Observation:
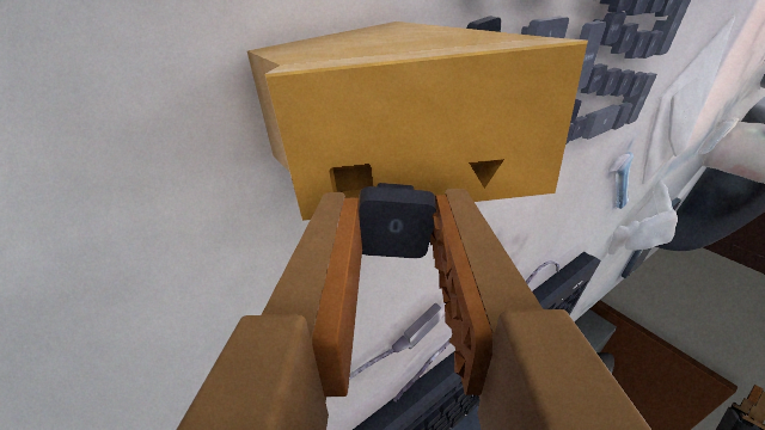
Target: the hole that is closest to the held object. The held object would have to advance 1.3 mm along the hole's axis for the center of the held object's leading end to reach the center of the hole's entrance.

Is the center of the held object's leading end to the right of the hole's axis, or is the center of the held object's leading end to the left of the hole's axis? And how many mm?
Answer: right, 9.3 mm
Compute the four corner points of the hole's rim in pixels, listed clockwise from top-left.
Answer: [328, 168], [370, 163], [375, 200], [335, 205]
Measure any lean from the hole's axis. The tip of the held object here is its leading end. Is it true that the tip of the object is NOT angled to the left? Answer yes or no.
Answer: yes
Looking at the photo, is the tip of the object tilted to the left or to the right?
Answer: To the right.
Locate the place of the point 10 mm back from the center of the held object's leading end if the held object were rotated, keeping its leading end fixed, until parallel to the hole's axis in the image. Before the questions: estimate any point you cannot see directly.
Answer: [398, 221]
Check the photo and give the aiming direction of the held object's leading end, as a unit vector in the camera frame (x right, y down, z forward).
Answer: [0.00, -0.62, 0.79]
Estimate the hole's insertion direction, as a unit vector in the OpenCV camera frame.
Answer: [-0.06, -0.51, 0.86]
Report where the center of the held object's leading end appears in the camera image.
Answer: [393, 199]
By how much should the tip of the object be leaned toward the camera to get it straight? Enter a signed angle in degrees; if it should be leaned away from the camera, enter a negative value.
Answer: -6.9°
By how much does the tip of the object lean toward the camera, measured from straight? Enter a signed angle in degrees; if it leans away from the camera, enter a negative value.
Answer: 6.9°
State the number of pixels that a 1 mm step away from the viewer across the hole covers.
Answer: 3.9
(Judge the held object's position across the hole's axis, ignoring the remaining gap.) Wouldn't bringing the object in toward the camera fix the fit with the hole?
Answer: Yes
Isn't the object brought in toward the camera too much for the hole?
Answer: No
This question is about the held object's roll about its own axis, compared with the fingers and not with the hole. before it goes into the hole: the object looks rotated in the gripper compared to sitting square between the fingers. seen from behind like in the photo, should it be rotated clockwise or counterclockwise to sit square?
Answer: counterclockwise
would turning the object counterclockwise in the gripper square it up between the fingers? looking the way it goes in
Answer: yes
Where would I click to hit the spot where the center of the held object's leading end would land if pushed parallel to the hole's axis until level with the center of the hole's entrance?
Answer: [393, 196]
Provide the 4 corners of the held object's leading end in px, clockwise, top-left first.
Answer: [377, 182], [414, 185], [409, 215], [374, 212]
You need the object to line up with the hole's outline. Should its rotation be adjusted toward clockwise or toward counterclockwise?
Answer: It should be adjusted toward counterclockwise.
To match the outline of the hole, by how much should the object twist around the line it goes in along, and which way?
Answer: Anticlockwise, 10.0°.
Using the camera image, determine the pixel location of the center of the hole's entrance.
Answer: [352, 184]
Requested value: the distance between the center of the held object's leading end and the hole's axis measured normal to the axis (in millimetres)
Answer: 10.1 mm
